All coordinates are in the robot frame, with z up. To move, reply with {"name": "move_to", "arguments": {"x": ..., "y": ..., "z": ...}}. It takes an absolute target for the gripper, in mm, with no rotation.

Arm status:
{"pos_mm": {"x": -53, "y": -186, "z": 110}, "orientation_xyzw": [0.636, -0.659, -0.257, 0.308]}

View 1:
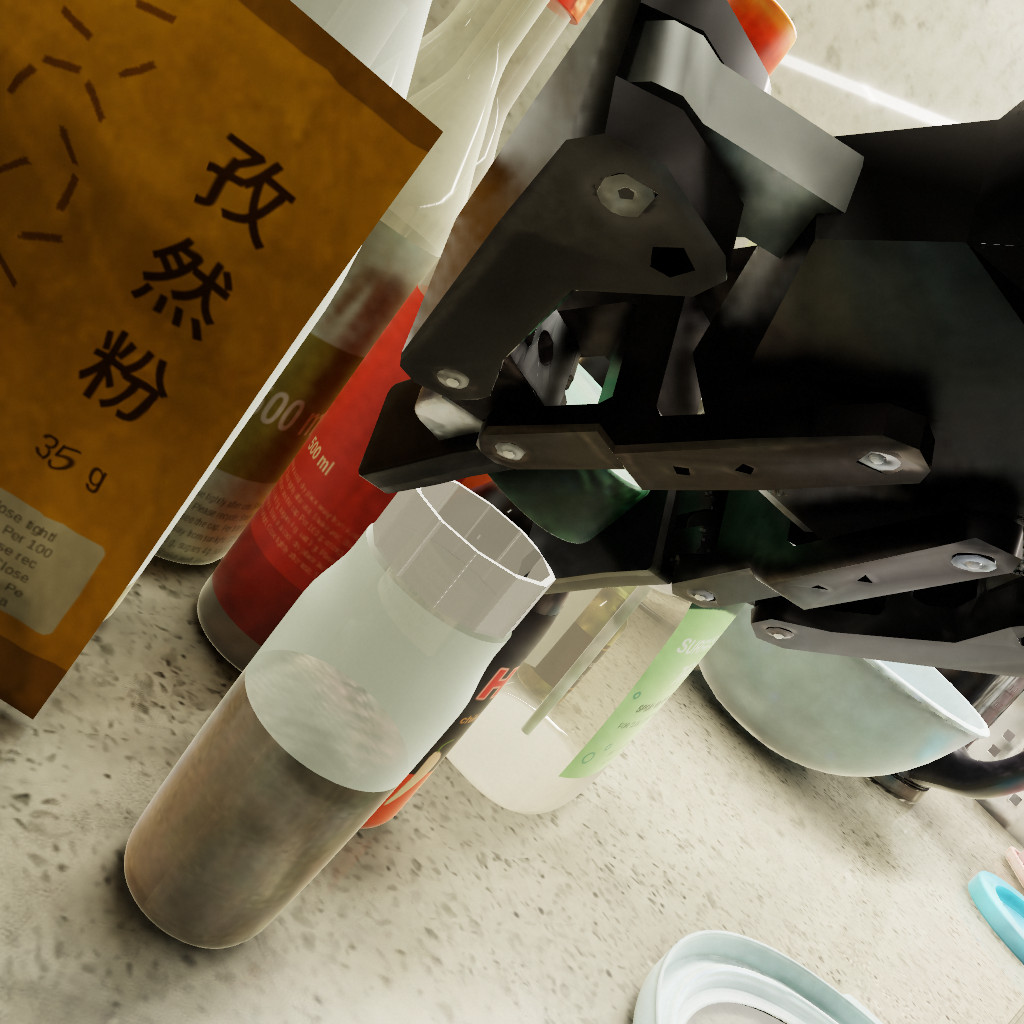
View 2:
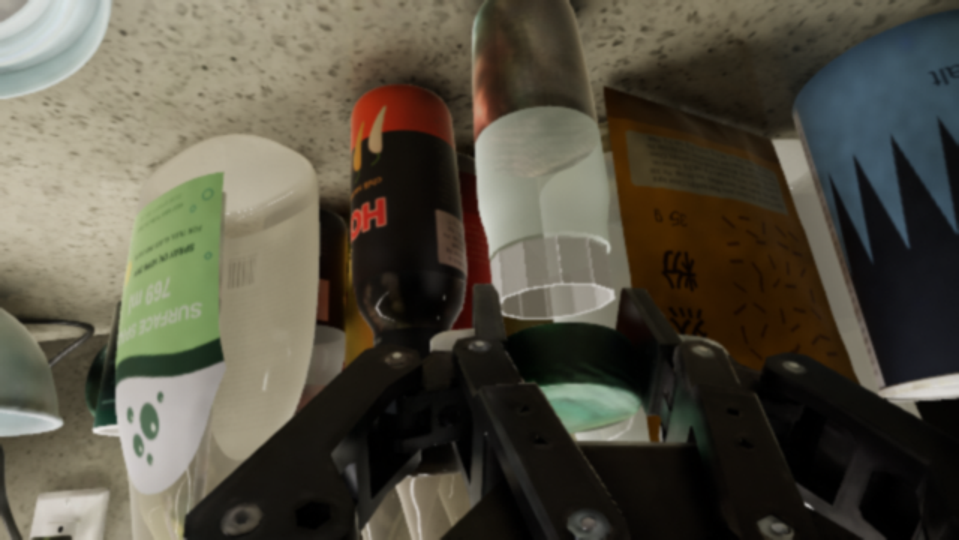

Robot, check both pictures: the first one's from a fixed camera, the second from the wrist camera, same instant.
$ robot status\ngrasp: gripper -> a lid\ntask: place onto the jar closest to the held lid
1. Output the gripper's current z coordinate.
110

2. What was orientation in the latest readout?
[0.636, -0.659, -0.257, 0.308]

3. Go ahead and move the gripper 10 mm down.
{"name": "move_to", "arguments": {"x": -53, "y": -186, "z": 100}}
